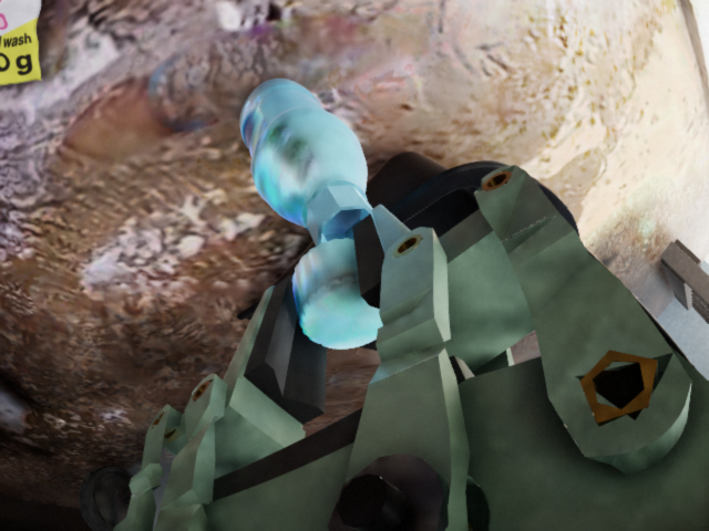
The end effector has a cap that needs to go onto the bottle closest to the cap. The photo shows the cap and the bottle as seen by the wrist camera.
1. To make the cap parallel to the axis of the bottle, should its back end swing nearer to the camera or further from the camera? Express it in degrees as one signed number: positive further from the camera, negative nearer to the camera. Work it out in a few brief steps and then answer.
Leading end at (338, 277)
10 mm back along its center line: (344, 296)
If it were straight, that would be at (348, 297)
The difference has a component of 2.3 px nearer to the camera
At about 2.04 px/mm, that's 2.3 / 2.04 = 1.1 mm
Its back end leans asin(1.1 / 10) = 6° that way, so its leading end points further from the camera
Final answer: 6

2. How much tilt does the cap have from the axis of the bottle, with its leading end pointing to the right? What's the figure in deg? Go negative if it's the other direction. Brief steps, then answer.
Leading end at (338, 277)
10 mm back along its center line: (344, 296)
If it were straight, that would be at (348, 297)
The difference has a component of 2.6 px to the left
At about 3.14 px/mm, that's 2.6 / 3.14 = 0.8 mm
Its back end leans asin(0.8 / 10) = 5° that way, so its leading end points to the right
Final answer: 5

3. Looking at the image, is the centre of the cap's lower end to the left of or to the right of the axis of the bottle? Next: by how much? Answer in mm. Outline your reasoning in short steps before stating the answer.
Leading end at (338, 277), bottle at (349, 234)
Gap along the axis ≈ 18.5 mm
Pushed straight on, it lands at (323, 244)
Its miss has a component of 27.7 px to the left
Scale that way ≈ 2.66 px/mm
Offset = 27.7 / 2.66 = 10.4 mm
Final answer: Left, 10.4 mm

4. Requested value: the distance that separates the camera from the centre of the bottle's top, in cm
13.5 cm

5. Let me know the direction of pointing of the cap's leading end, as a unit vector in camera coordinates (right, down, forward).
[-0.23, -0.59, 0.77]

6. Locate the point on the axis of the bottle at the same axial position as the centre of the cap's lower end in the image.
(367, 265)
